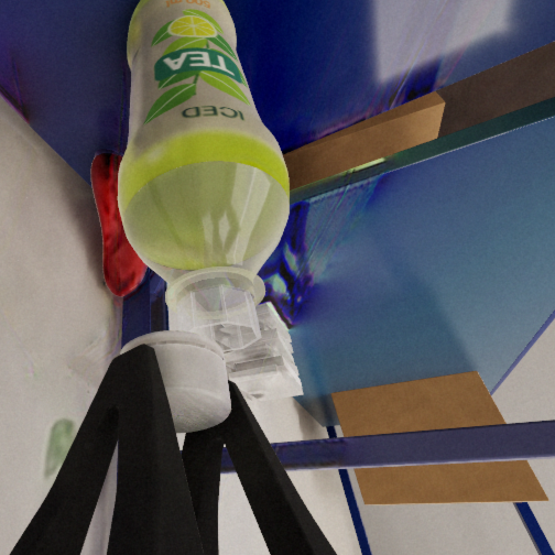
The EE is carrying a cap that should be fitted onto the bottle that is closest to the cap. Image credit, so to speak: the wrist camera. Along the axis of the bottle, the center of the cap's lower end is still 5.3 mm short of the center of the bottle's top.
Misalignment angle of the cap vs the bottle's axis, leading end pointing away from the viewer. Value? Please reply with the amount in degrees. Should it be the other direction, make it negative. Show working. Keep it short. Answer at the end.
If it were straight, the cap would be seen about 71° from end-on
It's seen about 62° from end-on
Its rear end leans 71 - 62 = 9° toward the viewer, so its leading end points away from the viewer
Answer: 9

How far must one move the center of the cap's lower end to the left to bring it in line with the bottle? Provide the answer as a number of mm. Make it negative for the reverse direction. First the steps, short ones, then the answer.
Leading end at (171, 359), bottle at (220, 338)
Gap along the axis ≈ 5.3 mm
Pushed straight on, it lands at (170, 342)
Its miss has a component of 50.4 px to the left
Scale that way ≈ 3.32 px/mm
Offset = 50.4 / 3.32 = 15.2 mm
Answer: -15.2

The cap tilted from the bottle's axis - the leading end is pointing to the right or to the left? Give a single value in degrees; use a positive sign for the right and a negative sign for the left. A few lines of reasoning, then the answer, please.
Leading end at (171, 359)
10 mm back along its center line: (172, 392)
If it were straight, that would be at (173, 394)
The difference has a component of 0.1 px to the right
At about 3.6 px/mm, that's 0.1 / 3.6 = 0.0 mm
Its rear end leans asin(0.0 / 10) = 0° that way
Answer: 0

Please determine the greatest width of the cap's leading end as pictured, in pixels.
105

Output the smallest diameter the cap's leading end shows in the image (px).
52

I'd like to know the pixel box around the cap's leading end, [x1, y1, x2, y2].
[119, 330, 223, 382]

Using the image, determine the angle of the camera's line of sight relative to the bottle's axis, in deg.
69
